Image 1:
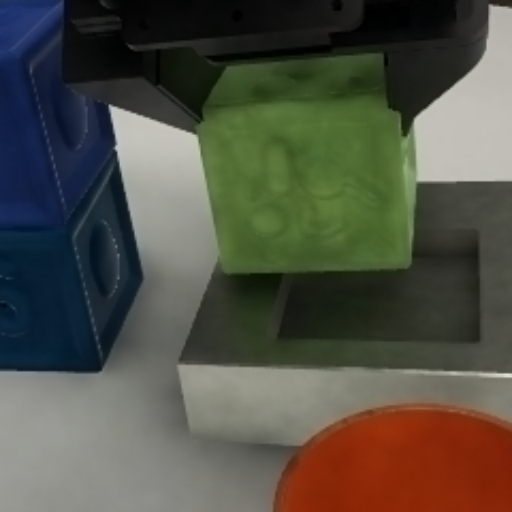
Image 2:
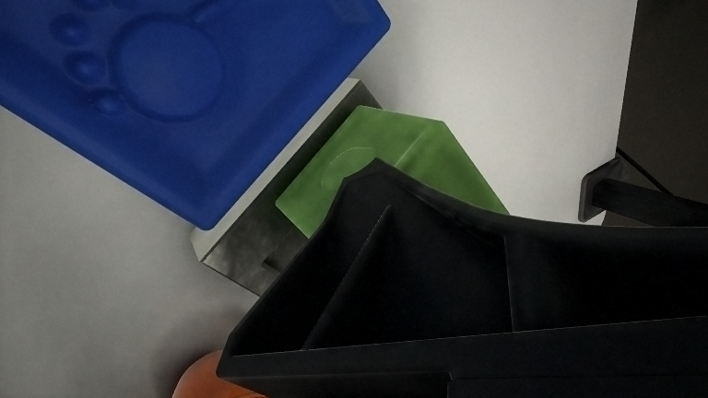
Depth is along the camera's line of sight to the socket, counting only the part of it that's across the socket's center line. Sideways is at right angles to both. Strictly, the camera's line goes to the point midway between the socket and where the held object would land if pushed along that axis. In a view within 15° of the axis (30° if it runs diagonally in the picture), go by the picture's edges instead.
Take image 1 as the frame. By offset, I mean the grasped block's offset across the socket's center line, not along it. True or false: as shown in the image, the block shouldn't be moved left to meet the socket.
True
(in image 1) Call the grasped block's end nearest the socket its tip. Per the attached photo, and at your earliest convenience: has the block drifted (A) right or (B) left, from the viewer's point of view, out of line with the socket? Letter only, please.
B
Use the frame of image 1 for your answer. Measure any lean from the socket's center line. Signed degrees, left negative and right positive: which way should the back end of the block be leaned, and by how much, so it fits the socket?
+2°
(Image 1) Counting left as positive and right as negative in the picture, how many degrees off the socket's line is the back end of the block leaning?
2°
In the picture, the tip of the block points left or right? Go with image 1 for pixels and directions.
right
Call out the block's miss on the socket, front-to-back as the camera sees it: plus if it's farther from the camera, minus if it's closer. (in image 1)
+26.1 mm
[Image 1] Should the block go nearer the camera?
Yes
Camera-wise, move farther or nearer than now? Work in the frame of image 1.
Nearer
